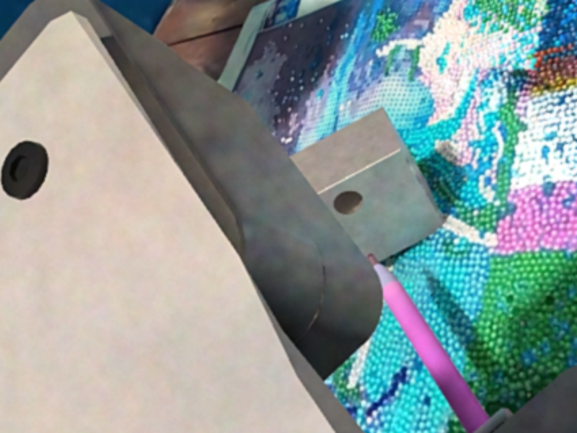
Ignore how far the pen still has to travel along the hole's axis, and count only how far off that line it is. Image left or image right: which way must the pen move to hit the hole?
Image left
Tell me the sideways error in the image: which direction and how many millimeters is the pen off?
Right, 1.5 mm
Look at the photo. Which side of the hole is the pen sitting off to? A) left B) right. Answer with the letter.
B
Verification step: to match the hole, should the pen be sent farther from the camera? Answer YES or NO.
NO
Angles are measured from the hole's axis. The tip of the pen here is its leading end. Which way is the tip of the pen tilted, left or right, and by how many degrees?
Left, 11.1 degrees
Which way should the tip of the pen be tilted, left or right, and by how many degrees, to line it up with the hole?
Right, 11.1 degrees
